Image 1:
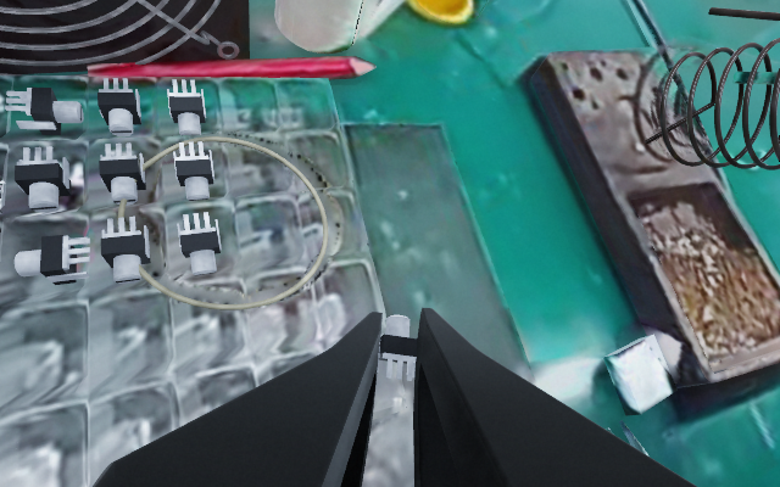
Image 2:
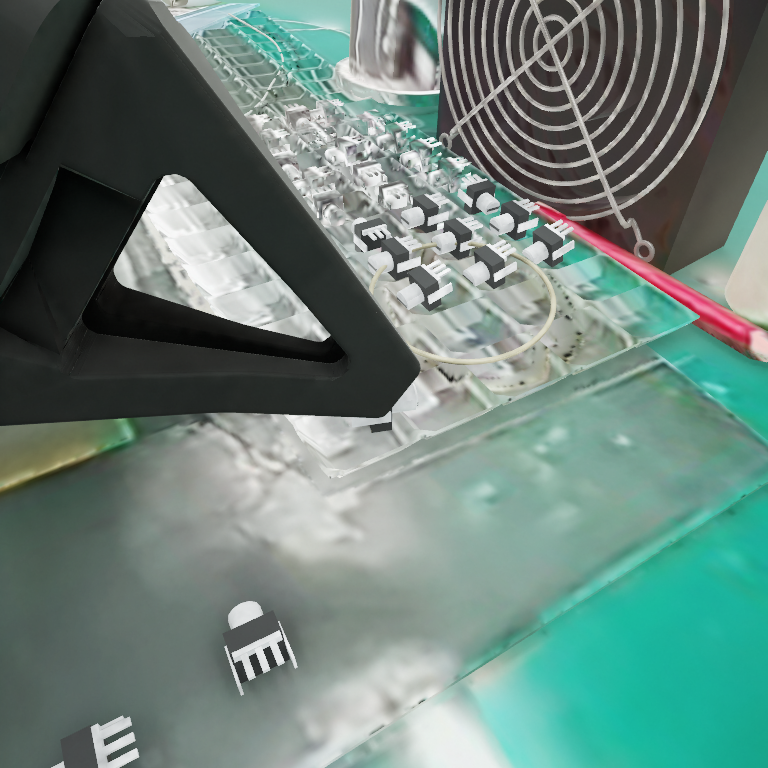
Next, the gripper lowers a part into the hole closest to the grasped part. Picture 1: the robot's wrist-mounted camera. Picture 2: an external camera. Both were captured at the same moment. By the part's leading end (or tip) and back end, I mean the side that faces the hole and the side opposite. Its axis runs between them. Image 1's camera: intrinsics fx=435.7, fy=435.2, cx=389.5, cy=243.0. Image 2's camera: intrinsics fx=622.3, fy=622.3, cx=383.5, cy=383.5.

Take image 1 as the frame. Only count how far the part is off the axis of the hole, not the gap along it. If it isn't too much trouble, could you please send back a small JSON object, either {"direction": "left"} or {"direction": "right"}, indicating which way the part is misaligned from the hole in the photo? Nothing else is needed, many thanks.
{"direction": "right"}
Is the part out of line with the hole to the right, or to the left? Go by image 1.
right
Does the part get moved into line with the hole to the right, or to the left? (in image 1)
left
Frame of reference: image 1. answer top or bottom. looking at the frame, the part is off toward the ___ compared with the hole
top
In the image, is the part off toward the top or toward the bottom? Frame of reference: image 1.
Top
